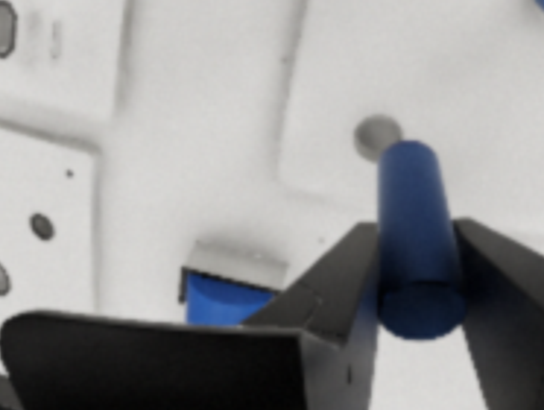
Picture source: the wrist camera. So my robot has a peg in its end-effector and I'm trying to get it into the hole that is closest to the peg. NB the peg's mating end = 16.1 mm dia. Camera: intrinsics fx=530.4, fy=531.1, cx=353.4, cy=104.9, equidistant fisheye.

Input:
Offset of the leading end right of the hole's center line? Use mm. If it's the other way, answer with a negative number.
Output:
7.2
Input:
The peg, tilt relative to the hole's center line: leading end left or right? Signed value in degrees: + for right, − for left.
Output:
2
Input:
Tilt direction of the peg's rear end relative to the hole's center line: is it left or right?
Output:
Left
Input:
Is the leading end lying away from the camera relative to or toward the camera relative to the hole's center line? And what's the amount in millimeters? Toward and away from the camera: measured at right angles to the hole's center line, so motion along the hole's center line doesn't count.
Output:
Toward, 4.9 mm
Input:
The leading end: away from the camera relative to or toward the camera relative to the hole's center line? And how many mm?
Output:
Toward, 4.9 mm
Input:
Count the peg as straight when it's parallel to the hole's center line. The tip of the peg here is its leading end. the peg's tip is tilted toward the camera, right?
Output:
yes
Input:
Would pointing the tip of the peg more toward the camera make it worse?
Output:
Yes
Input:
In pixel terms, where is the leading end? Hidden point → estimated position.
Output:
[408, 167]
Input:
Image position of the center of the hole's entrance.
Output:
[378, 139]
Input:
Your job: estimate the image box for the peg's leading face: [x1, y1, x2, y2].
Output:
[376, 139, 439, 193]
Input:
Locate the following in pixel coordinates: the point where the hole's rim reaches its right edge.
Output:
[403, 135]
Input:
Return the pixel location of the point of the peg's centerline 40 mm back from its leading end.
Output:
[419, 276]
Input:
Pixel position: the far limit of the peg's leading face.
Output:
[411, 193]
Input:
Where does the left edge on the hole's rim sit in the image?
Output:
[353, 142]
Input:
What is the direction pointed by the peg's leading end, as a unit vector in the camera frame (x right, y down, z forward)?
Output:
[0.03, -0.42, 0.91]
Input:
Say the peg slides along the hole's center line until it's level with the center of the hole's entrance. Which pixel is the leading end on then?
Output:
[398, 121]
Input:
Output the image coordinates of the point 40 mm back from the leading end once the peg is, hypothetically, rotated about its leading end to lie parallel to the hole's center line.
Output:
[424, 243]
